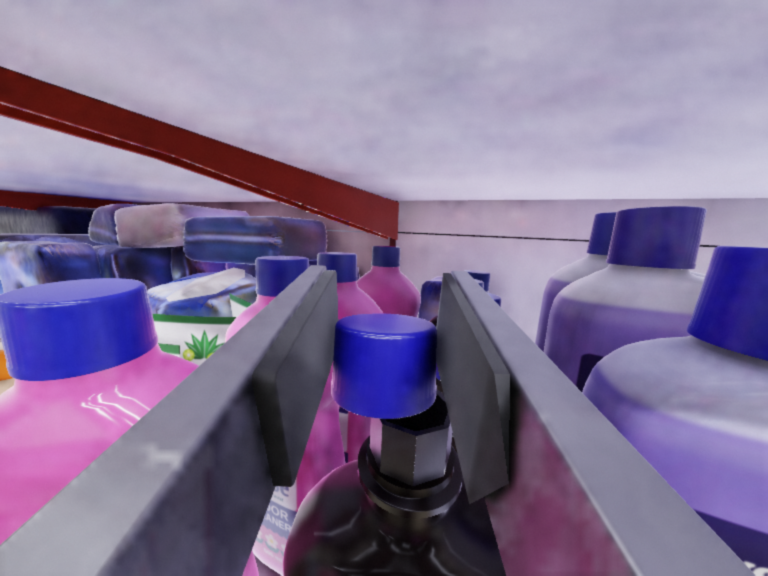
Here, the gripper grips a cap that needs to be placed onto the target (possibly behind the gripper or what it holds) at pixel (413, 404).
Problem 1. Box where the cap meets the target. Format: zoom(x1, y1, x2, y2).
zoom(290, 300, 520, 530)
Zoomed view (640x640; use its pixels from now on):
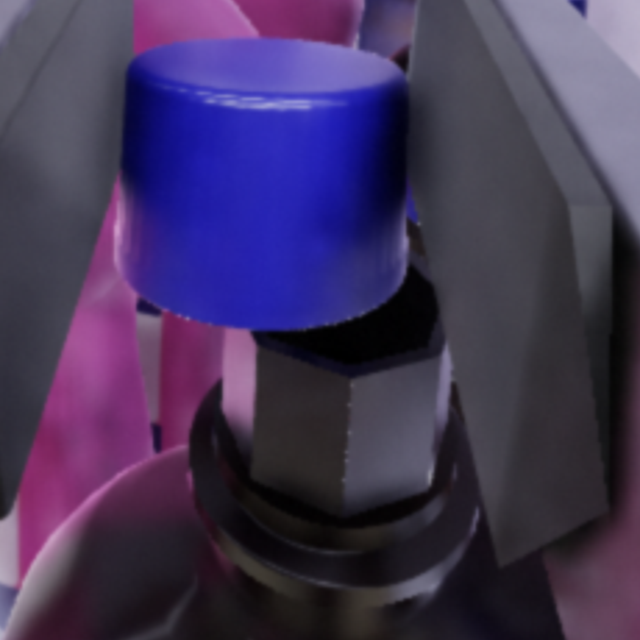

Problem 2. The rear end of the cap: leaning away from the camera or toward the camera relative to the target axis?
Away

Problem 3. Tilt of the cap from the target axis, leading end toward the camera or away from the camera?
Toward

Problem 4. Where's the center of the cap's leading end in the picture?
(260, 250)

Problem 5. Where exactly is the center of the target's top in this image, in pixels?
(342, 291)

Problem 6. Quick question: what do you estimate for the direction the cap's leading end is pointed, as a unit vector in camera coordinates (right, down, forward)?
[-0.04, 1.00, 0.09]

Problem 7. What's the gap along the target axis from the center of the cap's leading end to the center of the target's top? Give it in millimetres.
4.2 mm

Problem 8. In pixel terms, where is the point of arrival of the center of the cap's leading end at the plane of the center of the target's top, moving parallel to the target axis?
(258, 287)
